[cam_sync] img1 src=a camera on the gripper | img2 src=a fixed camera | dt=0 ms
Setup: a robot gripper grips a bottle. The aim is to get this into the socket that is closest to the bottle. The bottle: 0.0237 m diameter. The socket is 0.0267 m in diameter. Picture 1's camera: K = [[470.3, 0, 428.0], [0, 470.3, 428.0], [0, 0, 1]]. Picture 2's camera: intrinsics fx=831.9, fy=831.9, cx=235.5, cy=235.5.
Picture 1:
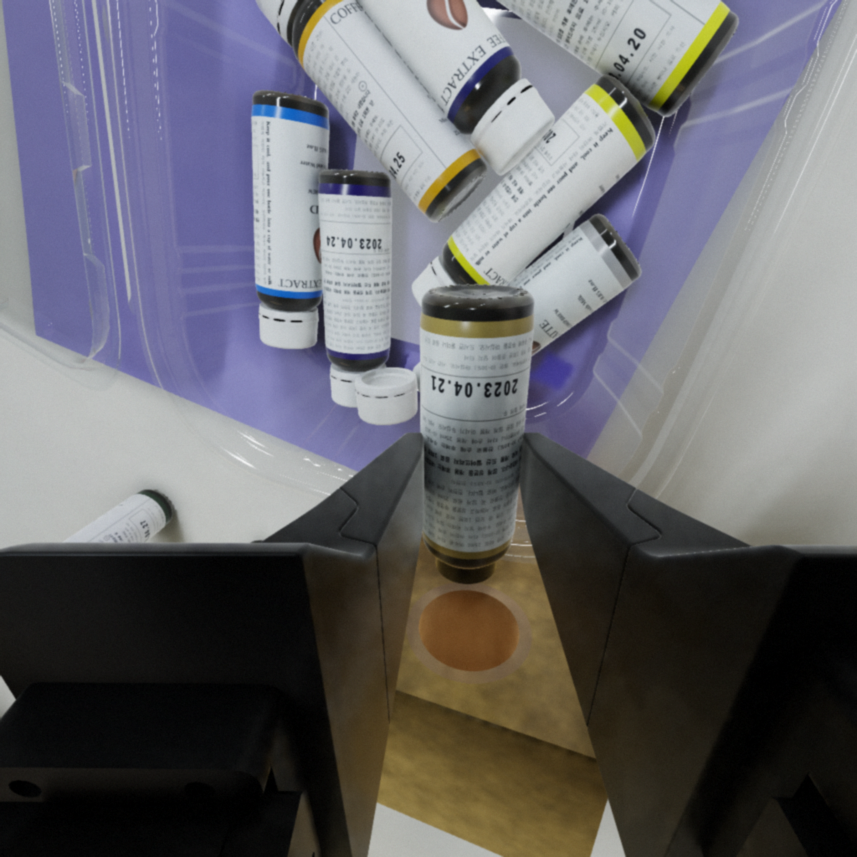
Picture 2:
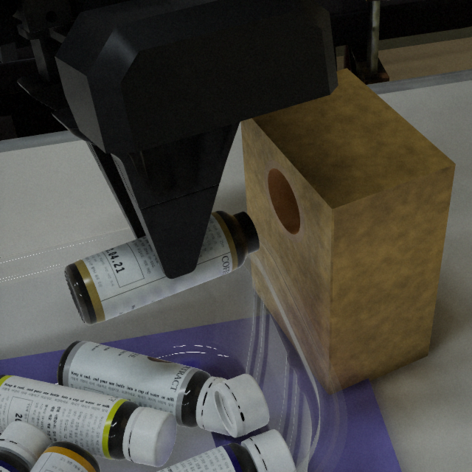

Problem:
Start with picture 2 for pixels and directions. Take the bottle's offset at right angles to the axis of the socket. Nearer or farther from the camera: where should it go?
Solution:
nearer

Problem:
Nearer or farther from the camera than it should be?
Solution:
farther

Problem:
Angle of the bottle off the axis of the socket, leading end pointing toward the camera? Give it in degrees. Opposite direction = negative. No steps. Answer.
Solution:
0

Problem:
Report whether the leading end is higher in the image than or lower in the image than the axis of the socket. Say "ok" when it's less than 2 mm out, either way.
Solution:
Lower

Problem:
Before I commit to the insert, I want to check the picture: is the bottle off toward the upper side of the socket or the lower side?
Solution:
It's off toward the lower side in the picture.
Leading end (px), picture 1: [465, 562]
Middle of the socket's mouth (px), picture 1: [468, 626]
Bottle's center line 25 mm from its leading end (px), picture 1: [469, 481]
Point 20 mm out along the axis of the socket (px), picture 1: [472, 568]
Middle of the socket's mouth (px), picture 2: [283, 201]
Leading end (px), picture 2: [249, 231]
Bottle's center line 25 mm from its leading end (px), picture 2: [189, 253]
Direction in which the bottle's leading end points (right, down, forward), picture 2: [0.90, -0.34, 0.28]
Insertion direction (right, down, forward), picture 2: [0.90, -0.33, 0.27]
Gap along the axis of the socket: 0.016 m
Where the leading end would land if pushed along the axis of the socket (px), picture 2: [287, 217]
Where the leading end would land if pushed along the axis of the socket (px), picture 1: [463, 608]

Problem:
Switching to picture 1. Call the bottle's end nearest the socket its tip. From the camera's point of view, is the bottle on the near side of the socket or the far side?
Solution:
The far side.

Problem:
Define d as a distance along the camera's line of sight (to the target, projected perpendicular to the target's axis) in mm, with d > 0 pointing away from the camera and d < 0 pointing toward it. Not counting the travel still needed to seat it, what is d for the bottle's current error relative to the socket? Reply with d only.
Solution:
6
